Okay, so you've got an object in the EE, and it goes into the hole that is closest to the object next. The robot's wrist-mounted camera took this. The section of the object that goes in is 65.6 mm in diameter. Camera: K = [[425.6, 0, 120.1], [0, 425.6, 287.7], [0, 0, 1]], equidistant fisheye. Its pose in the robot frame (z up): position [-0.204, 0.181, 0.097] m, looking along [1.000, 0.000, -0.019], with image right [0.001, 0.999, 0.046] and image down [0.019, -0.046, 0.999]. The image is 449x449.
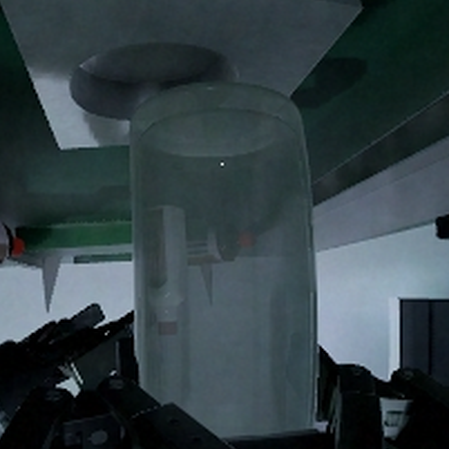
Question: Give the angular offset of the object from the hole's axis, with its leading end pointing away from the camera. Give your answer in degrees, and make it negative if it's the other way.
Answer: 0
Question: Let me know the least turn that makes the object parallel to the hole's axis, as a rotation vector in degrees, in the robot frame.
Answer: [-1, 0, 0]
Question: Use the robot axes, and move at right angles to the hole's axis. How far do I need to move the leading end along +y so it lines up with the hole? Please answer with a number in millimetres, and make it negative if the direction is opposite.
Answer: -22
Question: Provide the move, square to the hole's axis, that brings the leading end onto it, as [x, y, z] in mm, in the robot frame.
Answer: [2.7, -22.0, 0.0]
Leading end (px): (213, 118)
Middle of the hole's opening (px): (154, 88)
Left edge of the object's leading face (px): (130, 123)
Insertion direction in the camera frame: [-0.05, -1.00, 0.02]
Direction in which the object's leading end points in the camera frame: [-0.03, -1.00, 0.02]
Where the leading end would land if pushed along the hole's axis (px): (209, 85)
